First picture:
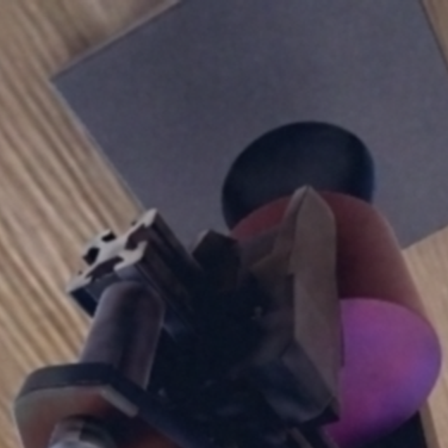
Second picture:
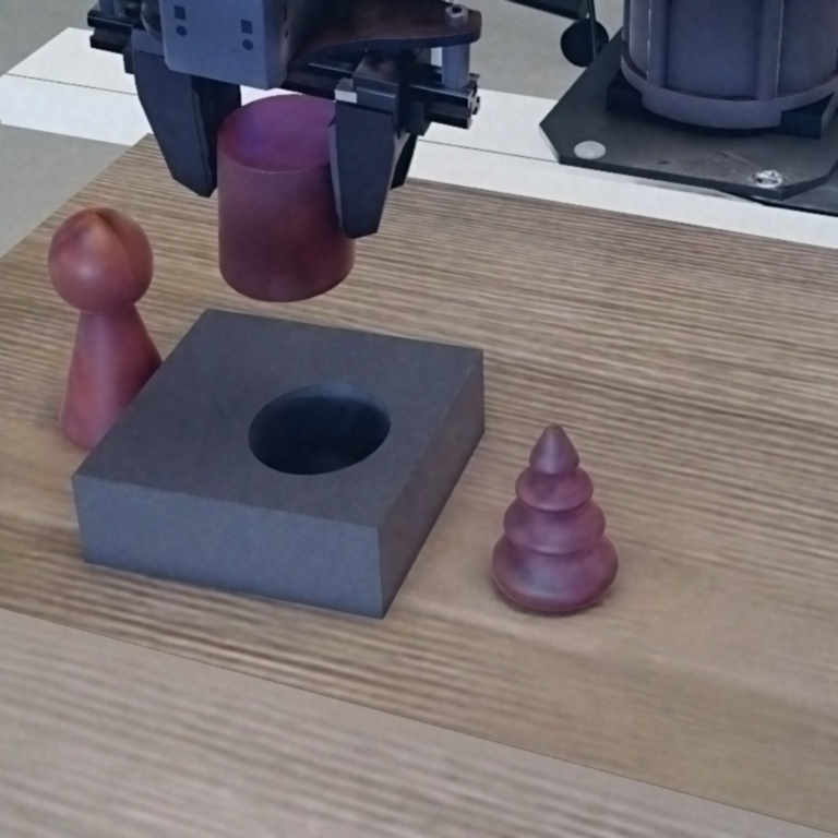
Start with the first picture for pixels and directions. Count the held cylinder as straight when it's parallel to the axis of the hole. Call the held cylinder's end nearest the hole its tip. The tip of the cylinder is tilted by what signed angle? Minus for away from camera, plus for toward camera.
+6°

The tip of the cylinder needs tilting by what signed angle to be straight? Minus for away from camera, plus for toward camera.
-6°

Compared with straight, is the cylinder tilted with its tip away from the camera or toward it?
It's tilted with its tip toward the camera.

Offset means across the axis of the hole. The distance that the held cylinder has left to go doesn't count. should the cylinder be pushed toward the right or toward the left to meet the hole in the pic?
toward the right

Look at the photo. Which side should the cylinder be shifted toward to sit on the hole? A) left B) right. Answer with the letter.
B

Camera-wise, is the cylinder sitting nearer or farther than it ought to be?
nearer

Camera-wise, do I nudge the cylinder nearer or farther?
farther

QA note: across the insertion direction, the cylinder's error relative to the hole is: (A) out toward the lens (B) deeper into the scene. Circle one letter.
A
